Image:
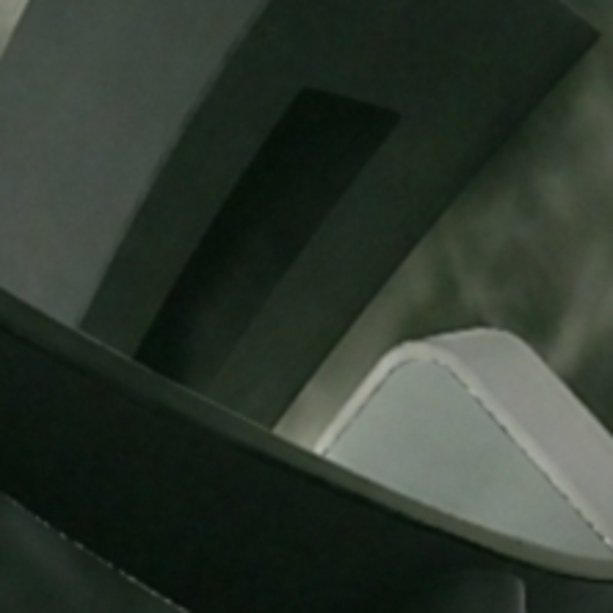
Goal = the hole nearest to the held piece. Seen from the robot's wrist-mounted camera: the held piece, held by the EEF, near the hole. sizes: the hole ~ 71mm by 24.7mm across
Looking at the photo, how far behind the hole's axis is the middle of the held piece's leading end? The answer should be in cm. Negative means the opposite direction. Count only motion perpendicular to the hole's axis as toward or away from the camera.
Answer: 2.0
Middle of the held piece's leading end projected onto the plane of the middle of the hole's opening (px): [241, 349]
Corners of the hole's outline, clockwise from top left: [303, 86], [407, 111], [180, 432], [77, 466]
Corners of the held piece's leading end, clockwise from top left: [399, 334], [475, 320], [287, 543], [207, 584]
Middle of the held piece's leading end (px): [331, 458]
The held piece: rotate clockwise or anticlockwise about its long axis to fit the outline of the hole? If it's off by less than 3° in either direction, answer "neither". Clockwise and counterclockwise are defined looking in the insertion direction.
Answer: neither
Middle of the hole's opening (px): [223, 294]
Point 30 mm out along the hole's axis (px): [347, 444]
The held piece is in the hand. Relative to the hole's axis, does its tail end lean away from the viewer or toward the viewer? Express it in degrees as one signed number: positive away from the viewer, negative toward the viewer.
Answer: -1
